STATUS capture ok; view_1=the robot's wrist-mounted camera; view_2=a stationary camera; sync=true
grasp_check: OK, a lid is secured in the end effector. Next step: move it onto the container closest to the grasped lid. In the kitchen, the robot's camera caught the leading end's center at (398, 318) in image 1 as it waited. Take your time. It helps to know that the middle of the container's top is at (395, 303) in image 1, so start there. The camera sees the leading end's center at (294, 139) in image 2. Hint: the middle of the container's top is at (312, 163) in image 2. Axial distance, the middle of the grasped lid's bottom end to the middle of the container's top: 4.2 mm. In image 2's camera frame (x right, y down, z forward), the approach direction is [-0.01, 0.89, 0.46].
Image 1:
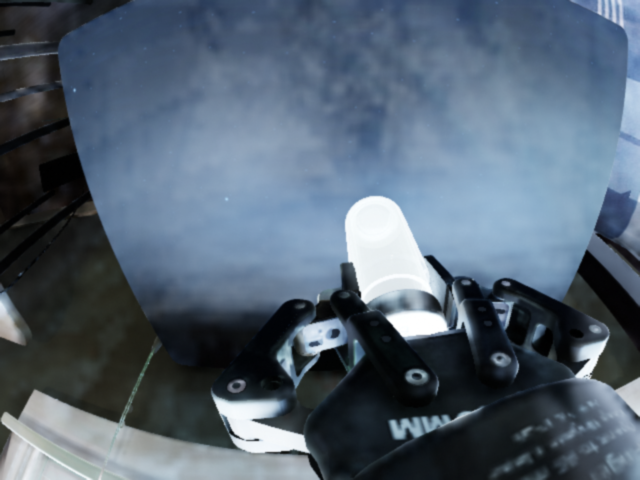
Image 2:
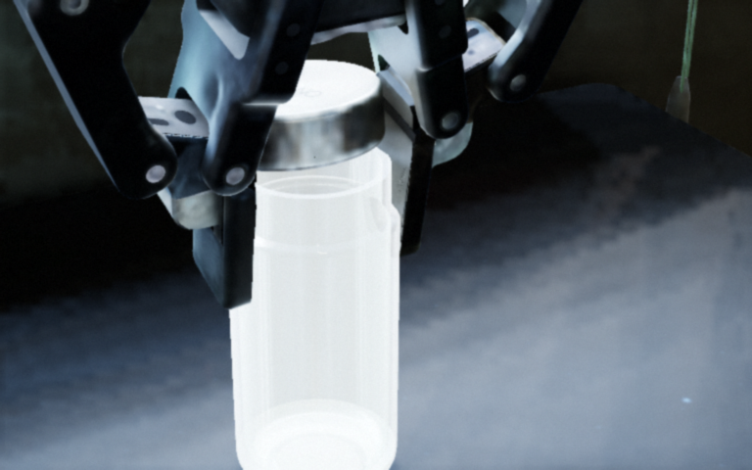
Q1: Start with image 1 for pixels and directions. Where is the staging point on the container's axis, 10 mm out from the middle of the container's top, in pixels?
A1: (398, 318)
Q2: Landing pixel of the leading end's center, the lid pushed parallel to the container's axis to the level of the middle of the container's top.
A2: (397, 312)
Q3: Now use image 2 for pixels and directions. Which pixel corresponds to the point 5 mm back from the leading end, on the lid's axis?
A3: (293, 119)
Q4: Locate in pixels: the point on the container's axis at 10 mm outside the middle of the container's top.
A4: (311, 125)
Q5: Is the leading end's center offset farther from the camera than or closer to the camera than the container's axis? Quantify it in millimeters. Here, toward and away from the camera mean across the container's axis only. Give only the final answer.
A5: 5 mm farther
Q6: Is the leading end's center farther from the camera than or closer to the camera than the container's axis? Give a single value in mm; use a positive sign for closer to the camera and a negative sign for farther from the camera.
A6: -5
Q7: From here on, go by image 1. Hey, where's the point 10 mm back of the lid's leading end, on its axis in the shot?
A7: (402, 334)
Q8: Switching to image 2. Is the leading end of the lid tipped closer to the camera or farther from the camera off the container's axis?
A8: Closer
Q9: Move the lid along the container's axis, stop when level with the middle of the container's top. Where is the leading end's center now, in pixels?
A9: (295, 155)
